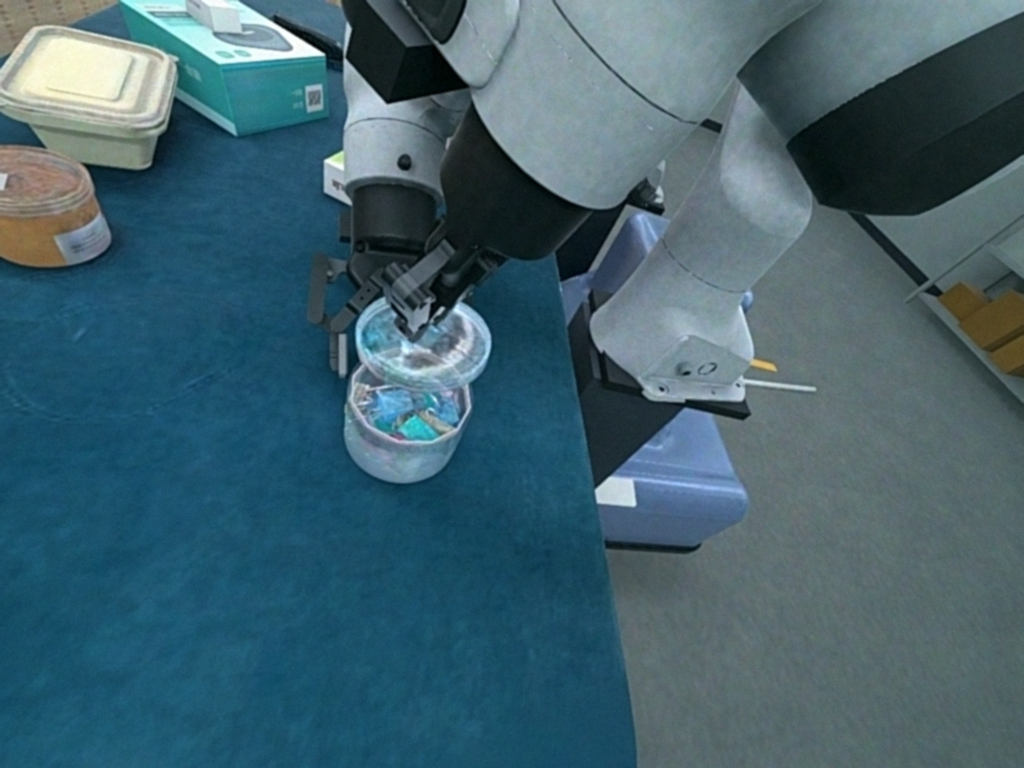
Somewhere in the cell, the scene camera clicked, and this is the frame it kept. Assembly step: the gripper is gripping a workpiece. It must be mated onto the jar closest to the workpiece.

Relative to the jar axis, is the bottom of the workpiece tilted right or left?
right

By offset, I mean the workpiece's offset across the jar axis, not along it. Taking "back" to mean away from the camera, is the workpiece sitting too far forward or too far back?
too far back

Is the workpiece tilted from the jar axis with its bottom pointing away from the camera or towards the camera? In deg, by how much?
towards, 2 degrees

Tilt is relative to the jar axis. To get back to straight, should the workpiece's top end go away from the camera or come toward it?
Toward
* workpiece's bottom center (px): (424, 344)
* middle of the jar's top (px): (413, 392)
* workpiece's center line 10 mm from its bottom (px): (425, 334)
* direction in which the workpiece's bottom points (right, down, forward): [-0.22, 0.65, 0.73]
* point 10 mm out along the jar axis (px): (415, 384)
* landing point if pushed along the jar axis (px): (419, 365)
